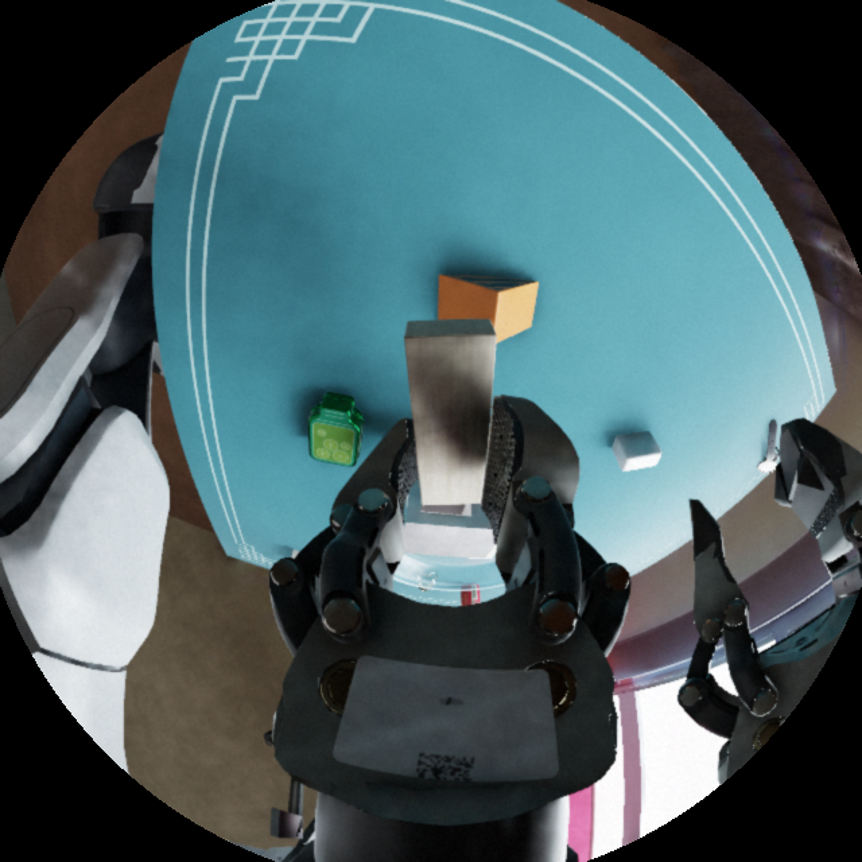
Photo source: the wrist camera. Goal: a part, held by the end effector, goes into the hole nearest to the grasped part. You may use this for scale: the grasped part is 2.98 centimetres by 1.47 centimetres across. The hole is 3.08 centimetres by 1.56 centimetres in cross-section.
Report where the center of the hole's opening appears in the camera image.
(446, 503)
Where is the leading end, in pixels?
(450, 493)
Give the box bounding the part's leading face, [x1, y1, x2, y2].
[422, 481, 480, 505]
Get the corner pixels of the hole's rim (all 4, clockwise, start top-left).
(421, 490), (470, 495), (471, 516), (420, 511)
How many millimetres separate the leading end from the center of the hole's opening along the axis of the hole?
25.9 mm
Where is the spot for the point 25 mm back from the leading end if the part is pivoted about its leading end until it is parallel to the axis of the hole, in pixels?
(461, 462)
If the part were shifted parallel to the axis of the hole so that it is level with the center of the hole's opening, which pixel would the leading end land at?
(441, 518)
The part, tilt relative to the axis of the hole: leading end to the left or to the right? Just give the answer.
right
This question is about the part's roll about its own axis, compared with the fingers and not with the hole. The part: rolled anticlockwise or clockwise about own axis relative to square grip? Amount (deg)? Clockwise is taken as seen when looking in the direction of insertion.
anticlockwise, 2°
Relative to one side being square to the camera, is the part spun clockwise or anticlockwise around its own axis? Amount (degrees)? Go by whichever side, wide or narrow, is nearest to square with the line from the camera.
anticlockwise, 2°
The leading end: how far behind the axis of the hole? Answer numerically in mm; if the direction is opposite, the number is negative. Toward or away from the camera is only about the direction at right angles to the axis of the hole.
-11.3
